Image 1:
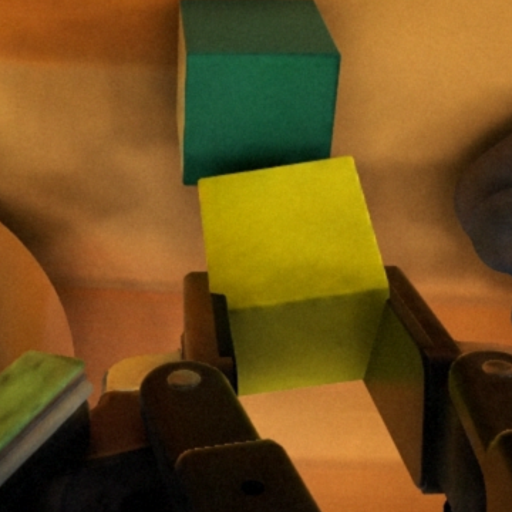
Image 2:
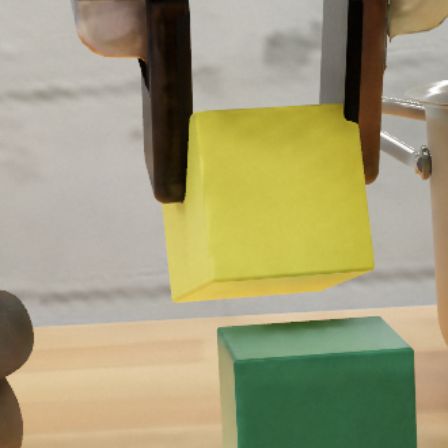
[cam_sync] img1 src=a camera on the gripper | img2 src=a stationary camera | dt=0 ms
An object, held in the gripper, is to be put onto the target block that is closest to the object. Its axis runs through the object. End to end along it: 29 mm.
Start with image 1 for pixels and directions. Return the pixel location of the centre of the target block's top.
(259, 123)
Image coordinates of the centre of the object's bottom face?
(280, 213)
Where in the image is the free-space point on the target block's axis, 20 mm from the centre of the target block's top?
(274, 179)
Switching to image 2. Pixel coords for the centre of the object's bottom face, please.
(270, 287)
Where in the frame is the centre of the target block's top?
(311, 336)
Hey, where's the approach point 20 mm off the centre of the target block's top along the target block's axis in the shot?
(306, 218)
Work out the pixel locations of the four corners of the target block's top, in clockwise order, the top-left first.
(215, 326), (382, 314), (416, 348), (232, 360)
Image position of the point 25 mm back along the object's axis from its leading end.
(255, 147)
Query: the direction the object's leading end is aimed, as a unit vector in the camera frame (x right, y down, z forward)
[0.10, 0.99, -0.10]
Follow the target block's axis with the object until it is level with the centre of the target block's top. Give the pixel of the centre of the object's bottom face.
(272, 319)
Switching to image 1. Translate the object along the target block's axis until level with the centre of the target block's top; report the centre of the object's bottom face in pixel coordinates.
(276, 196)
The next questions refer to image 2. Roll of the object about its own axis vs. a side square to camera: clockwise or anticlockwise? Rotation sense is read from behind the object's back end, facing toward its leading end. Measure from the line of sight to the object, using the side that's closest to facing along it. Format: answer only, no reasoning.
Anticlockwise
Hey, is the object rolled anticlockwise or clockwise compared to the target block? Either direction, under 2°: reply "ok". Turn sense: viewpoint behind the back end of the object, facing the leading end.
Anticlockwise
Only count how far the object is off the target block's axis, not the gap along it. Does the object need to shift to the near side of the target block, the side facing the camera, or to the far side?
near
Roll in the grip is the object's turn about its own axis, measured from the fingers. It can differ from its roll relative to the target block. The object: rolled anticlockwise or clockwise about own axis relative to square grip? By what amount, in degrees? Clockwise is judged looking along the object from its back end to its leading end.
Anticlockwise, 10°
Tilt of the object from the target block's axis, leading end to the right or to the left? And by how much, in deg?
Right, 4°
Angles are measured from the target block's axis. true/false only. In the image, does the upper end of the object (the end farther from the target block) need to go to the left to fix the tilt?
false
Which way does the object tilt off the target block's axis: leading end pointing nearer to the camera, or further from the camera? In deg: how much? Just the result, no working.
Nearer, 16°
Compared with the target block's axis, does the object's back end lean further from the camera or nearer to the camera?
Further
